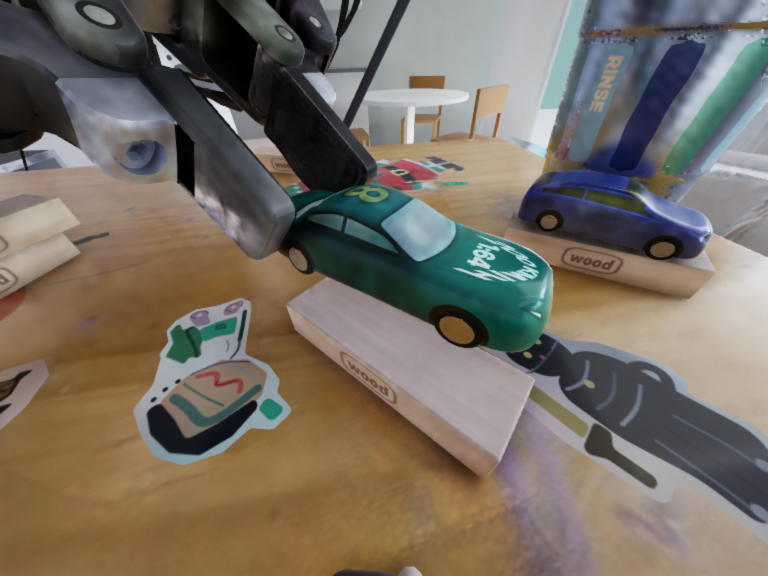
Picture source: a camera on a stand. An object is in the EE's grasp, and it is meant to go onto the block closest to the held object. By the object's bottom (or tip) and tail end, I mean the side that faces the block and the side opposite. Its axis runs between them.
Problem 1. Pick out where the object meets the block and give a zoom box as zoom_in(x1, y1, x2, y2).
zoom_in(220, 130, 630, 540)
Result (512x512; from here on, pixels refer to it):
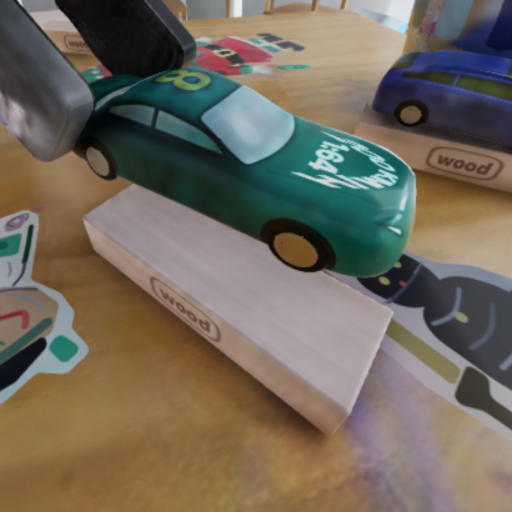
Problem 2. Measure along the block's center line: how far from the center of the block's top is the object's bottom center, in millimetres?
18.6 mm
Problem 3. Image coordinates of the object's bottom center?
(214, 182)
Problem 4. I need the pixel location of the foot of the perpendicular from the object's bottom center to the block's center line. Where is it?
(215, 199)
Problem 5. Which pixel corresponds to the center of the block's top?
(215, 256)
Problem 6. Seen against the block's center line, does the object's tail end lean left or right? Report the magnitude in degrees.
Right, 1.4°
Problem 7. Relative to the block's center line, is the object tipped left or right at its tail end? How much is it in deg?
Right, 1.4°
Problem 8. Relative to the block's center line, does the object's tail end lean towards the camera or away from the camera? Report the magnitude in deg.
Away, 1.9°
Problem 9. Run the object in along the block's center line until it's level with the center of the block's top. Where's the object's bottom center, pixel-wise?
(214, 239)
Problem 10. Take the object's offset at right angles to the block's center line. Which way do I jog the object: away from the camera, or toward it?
toward
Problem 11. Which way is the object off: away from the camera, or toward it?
away
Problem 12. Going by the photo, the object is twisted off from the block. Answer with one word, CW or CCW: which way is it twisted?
CCW
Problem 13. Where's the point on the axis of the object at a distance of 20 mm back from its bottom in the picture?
(216, 92)
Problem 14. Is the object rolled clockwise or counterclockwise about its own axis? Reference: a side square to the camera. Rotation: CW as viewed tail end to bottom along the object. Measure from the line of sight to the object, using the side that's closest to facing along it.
Clockwise
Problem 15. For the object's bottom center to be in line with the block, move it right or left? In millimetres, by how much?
Right, 0.2 mm
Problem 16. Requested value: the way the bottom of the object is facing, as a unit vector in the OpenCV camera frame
[0.00, 0.77, 0.64]
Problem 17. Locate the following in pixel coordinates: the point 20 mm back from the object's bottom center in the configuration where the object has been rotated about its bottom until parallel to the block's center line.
(214, 94)
